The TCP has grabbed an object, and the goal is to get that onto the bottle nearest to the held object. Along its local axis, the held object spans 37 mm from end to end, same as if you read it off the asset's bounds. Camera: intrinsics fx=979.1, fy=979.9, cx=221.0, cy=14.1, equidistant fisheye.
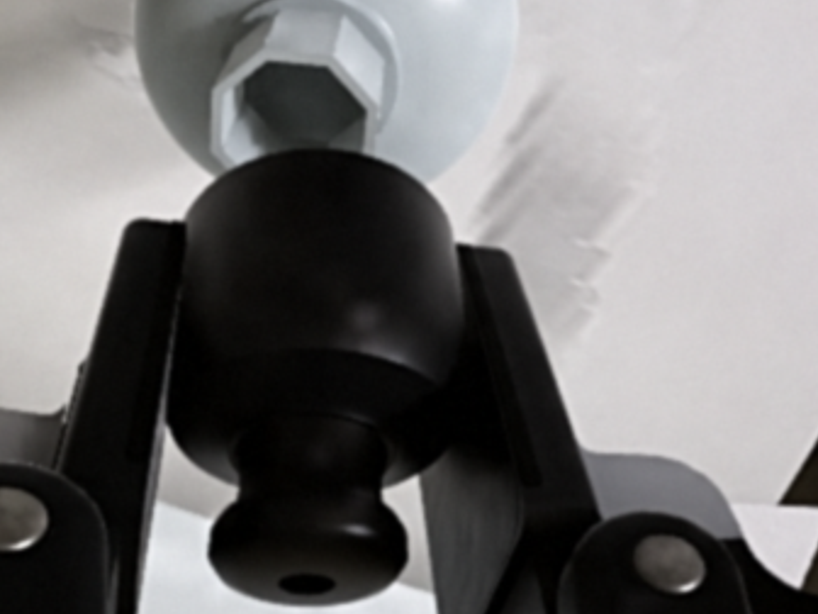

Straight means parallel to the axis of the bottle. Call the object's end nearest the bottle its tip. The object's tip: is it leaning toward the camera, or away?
toward
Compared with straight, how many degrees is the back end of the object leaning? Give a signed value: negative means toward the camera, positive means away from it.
+13.1°
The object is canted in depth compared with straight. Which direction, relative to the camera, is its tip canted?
Toward the camera
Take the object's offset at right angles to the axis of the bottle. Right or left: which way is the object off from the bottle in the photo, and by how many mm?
Right, 5.7 mm
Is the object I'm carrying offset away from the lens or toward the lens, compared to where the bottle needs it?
It's offset toward the lens.
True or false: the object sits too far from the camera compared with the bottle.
False
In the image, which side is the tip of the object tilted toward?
Left
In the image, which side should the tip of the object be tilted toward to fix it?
Right
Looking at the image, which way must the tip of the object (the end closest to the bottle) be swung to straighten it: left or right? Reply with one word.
right
